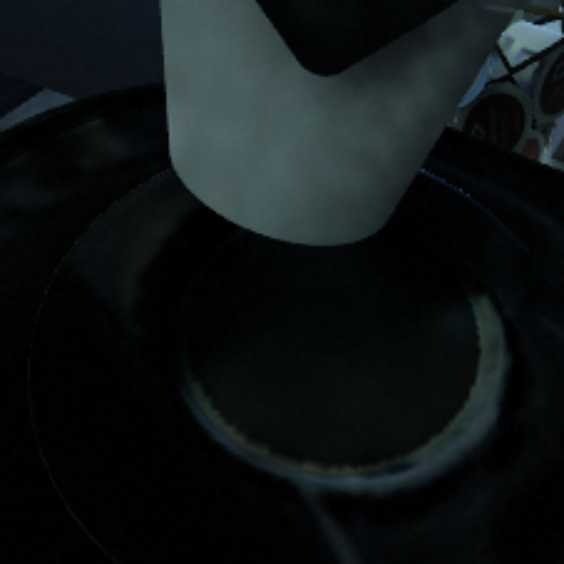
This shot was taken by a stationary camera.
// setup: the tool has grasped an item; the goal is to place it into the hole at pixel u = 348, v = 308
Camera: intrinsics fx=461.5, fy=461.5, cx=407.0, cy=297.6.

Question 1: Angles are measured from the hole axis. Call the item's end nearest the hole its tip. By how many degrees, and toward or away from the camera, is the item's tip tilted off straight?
7 degrees, toward the camera.
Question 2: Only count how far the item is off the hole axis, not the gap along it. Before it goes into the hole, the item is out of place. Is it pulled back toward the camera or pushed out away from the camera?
Pushed out
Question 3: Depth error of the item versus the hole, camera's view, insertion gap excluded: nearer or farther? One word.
farther
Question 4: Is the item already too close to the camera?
No
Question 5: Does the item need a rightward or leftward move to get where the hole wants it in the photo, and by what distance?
Rightward, 12.7 mm
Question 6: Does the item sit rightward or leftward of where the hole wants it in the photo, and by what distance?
Leftward, 12.7 mm
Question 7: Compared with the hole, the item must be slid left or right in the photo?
Right
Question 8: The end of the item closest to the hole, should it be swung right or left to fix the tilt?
It should be swung right.
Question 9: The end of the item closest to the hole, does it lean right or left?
It leans left.
